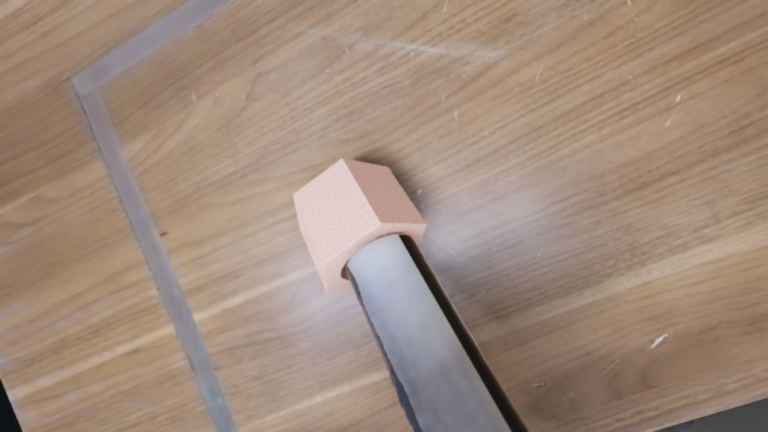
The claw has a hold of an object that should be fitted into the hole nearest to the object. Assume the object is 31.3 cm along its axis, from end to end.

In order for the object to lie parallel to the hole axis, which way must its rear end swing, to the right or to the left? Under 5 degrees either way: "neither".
neither
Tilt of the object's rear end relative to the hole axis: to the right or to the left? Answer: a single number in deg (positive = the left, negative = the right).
+2
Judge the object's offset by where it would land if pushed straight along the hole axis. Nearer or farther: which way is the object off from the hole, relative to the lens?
Nearer
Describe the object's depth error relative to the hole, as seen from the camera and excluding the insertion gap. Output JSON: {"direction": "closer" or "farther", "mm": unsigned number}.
{"direction": "closer", "mm": 7}
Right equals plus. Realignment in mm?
-4 mm
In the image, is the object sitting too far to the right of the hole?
Yes
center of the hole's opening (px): (376, 259)
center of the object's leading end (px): (379, 254)
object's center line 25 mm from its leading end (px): (397, 289)
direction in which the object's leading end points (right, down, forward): [-0.42, -0.75, 0.51]
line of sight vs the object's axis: 65 degrees
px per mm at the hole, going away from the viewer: 0.6
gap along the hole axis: 2 mm
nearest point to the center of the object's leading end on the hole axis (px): (377, 261)
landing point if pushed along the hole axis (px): (378, 252)
